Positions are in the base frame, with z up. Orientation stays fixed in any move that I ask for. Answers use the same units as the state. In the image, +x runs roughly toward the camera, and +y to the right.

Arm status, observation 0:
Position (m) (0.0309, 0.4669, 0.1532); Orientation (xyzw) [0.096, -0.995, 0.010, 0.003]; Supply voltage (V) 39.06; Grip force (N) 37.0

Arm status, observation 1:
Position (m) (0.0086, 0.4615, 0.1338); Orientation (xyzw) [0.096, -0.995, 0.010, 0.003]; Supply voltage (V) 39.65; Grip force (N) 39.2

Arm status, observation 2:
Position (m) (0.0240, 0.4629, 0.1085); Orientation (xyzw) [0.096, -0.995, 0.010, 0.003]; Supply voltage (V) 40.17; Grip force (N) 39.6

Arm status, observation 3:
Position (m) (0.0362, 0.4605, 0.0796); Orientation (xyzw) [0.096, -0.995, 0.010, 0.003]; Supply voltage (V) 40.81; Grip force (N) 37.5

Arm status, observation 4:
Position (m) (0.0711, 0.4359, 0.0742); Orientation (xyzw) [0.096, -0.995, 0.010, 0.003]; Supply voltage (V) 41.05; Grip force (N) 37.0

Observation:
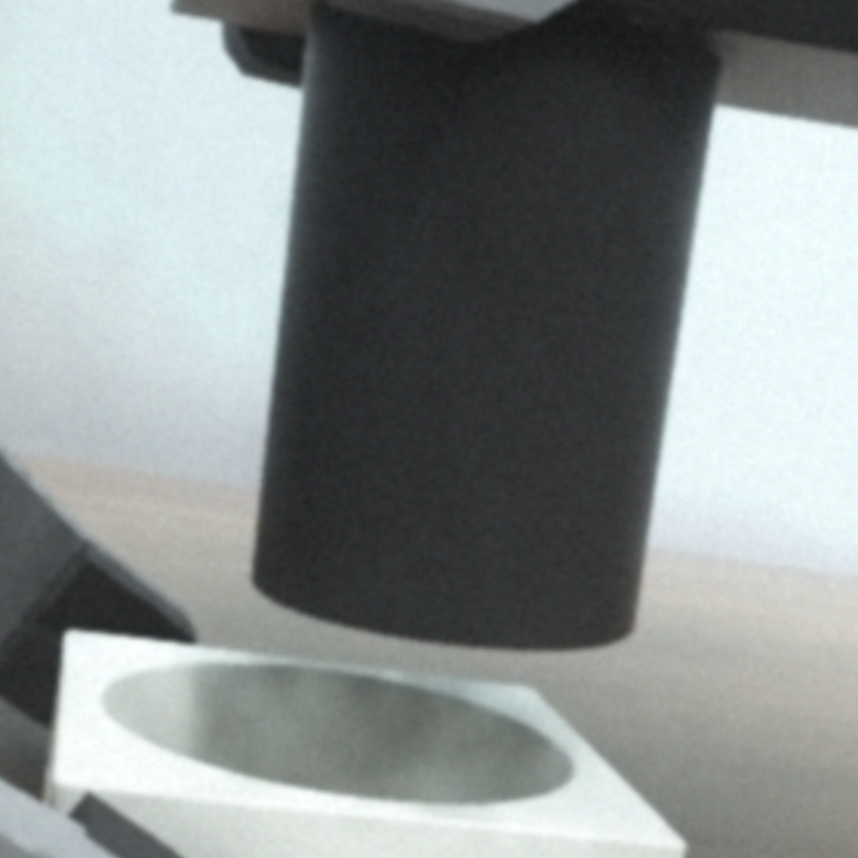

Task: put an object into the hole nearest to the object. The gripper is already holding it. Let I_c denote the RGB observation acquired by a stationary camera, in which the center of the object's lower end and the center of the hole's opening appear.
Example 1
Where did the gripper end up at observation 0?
(0.0309, 0.4669, 0.1532)
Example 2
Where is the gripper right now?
(0.0711, 0.4359, 0.0742)
